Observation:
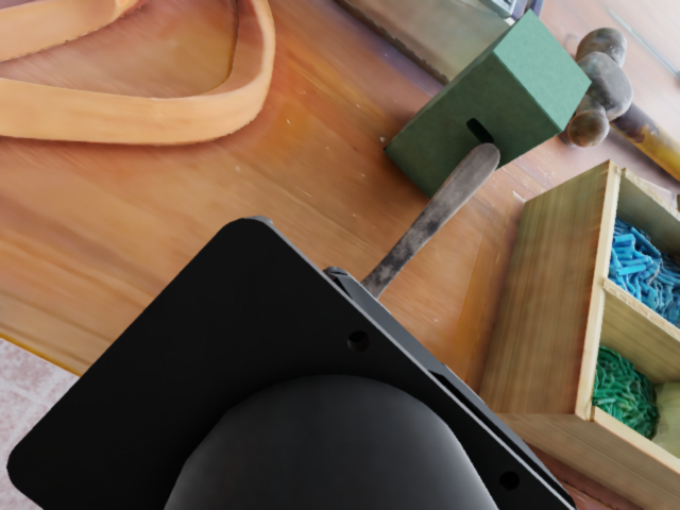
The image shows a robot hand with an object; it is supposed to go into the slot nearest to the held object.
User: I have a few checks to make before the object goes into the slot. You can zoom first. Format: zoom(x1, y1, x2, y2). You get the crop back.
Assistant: zoom(410, 90, 540, 220)
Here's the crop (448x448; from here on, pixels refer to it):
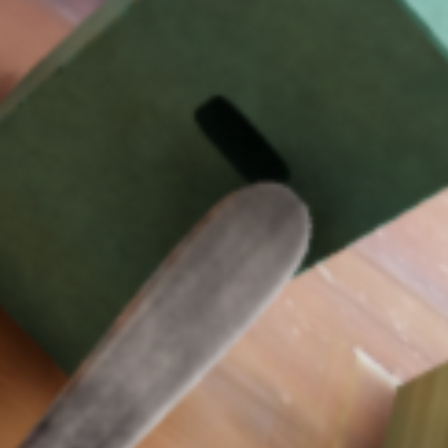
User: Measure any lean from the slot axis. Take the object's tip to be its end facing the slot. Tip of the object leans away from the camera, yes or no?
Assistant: No
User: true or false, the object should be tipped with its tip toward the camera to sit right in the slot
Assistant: false
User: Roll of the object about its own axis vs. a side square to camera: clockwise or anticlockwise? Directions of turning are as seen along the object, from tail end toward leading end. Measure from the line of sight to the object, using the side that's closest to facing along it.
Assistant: clockwise
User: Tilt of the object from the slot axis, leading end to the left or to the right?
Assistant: right
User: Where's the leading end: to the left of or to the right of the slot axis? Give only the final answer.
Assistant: right
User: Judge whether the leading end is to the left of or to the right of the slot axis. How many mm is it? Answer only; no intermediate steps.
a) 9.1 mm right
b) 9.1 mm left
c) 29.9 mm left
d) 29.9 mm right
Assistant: a
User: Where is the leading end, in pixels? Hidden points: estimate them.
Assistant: x=289, y=199
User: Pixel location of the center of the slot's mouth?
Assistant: x=242, y=145
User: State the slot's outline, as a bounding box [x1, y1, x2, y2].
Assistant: [194, 96, 290, 192]
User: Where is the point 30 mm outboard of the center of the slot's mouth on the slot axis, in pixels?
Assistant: x=143, y=276
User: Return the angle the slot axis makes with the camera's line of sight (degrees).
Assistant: 38°
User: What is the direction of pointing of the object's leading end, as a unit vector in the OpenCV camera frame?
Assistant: [0.66, -0.73, 0.18]
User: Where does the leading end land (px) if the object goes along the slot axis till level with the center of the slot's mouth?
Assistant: x=299, y=185
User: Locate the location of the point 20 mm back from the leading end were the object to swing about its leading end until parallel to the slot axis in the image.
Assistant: x=227, y=288
